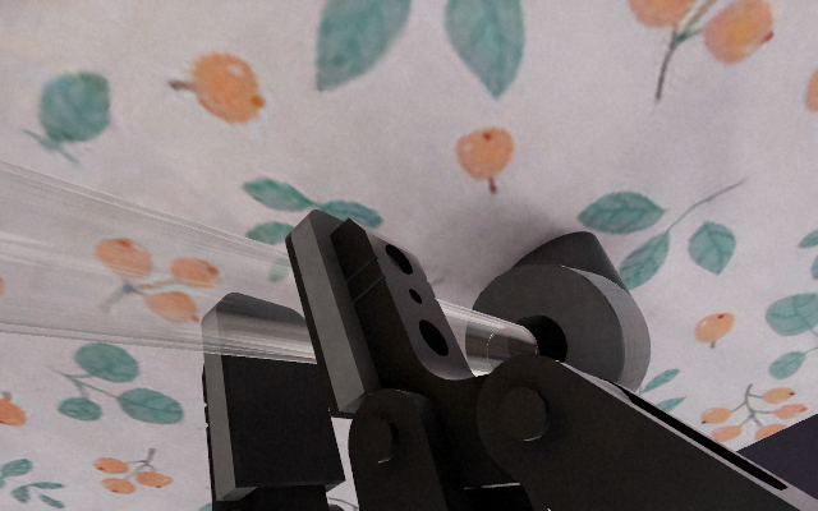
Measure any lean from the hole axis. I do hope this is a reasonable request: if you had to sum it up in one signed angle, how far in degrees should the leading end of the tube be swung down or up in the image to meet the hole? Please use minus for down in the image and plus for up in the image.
+8°
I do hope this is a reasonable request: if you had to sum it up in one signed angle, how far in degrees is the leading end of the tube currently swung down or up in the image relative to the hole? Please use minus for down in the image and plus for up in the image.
-8°
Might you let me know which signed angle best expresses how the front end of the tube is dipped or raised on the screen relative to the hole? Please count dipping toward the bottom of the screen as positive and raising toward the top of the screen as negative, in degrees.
+8°
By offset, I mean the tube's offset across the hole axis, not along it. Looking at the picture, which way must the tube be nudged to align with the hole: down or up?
Up
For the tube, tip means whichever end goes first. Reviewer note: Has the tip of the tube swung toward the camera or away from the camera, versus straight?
The tip has swung 2° away from the camera.
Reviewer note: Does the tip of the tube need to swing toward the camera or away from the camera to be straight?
The tip needs to swing 2° toward the camera.
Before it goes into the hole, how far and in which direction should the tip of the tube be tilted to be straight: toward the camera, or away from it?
2° toward the camera
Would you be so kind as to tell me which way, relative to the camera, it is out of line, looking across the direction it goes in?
Away from the camera
